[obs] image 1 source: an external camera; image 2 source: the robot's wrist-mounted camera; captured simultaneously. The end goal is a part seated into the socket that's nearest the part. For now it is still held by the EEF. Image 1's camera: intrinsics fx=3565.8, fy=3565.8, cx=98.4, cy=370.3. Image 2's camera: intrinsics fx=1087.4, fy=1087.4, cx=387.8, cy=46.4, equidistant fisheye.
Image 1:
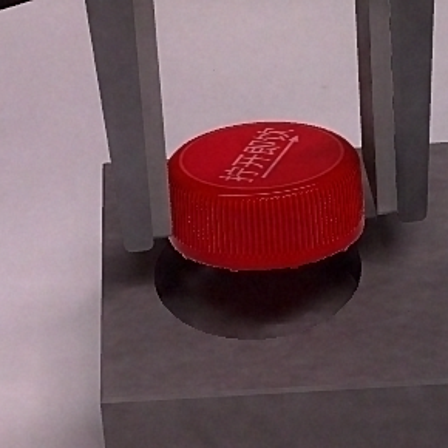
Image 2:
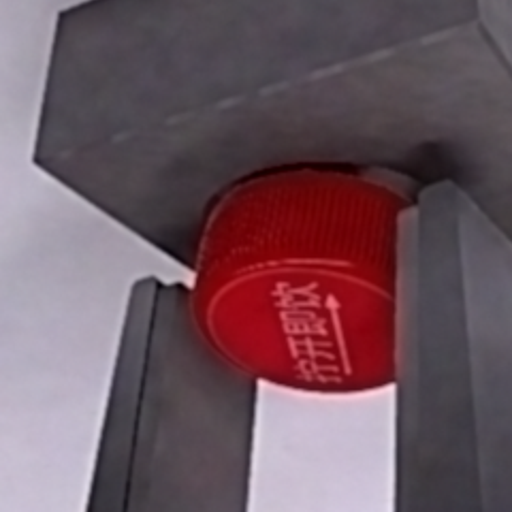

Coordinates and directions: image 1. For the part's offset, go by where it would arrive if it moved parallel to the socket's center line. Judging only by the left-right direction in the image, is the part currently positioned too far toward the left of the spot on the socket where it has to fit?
No
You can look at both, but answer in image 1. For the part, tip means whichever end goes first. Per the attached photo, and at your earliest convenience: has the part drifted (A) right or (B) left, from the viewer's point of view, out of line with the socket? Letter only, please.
A
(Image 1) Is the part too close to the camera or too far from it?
Too far
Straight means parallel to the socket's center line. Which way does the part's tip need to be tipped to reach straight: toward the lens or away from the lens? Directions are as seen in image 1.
Away from the lens, by 15°.
